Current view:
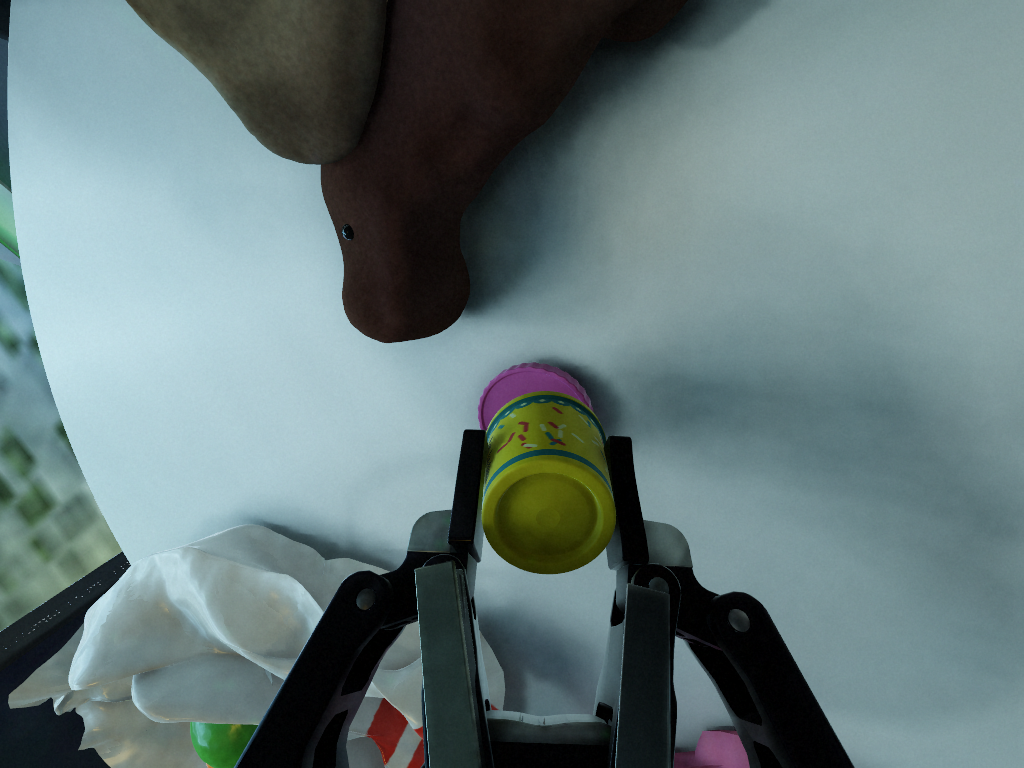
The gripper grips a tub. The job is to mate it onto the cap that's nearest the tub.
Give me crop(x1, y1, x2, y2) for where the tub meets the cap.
crop(420, 280, 740, 600)
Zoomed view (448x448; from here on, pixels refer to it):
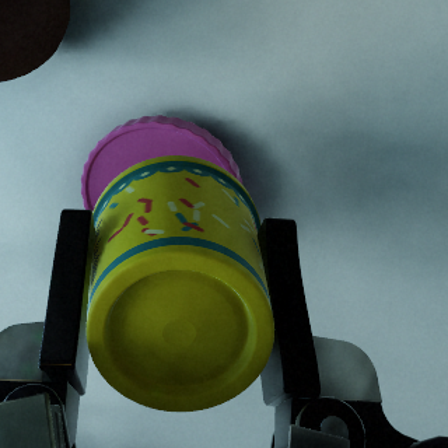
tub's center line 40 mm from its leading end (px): (178, 316)
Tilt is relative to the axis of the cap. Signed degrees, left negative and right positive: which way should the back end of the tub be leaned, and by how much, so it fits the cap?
-10°
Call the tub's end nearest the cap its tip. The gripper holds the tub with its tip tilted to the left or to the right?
The tip is tilted to the left.
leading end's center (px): (173, 234)
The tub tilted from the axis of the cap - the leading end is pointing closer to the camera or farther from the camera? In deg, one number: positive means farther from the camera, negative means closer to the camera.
12
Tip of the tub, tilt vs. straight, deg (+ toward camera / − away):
-12°
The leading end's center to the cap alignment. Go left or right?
left
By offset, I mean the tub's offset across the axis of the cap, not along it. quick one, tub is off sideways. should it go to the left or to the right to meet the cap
to the left
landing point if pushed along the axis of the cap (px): (189, 196)
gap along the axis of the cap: 0.0224 m
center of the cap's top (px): (158, 197)
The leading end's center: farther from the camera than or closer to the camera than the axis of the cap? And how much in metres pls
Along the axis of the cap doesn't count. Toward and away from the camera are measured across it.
closer, 0.0051 m
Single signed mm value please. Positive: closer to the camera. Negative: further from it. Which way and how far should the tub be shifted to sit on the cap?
-5.1
